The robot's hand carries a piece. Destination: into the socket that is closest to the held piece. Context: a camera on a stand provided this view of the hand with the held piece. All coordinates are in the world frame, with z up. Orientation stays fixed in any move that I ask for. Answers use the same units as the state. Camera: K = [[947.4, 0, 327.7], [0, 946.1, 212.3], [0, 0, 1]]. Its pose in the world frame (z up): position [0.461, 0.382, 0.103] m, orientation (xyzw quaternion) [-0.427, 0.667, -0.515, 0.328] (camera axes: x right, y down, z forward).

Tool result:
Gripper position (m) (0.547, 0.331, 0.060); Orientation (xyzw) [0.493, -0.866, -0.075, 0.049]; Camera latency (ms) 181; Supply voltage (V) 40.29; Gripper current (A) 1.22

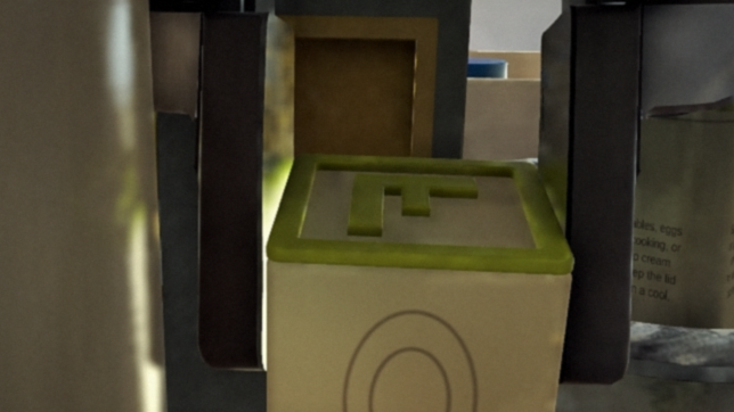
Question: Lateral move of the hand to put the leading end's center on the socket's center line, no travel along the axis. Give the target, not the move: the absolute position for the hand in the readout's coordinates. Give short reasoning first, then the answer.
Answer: Now at (0.547, 0.331, 0.060)
Move by (0.007, 0.013, 0.011)
x: 0.547 + 0.007 = 0.554
y: 0.331 + 0.013 = 0.344
z: 0.060 + 0.011 = 0.071
Final answer: (0.554, 0.344, 0.071)
